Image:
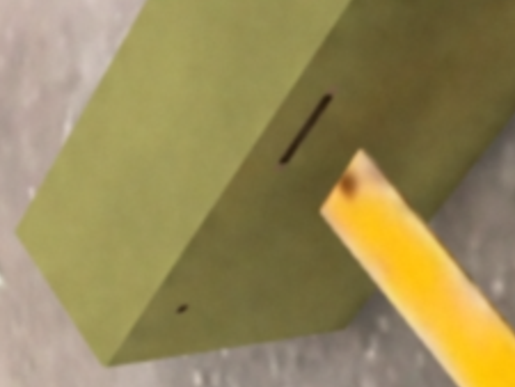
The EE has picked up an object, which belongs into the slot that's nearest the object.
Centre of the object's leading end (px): [340, 179]
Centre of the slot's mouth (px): [305, 129]
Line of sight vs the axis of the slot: 59°
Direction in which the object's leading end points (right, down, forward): [-0.62, -0.73, 0.28]
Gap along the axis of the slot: 8.2 mm
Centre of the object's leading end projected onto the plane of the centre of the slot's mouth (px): [306, 134]
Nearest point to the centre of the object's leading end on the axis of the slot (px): [340, 174]

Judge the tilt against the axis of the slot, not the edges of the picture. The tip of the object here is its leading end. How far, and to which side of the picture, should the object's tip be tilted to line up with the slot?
2° to the right

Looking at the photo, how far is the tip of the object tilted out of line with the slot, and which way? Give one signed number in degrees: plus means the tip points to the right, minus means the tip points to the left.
-2°

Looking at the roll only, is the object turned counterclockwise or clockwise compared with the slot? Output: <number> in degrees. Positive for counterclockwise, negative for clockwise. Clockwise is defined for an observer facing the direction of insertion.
+3

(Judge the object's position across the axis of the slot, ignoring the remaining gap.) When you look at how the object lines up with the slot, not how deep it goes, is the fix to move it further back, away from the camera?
No
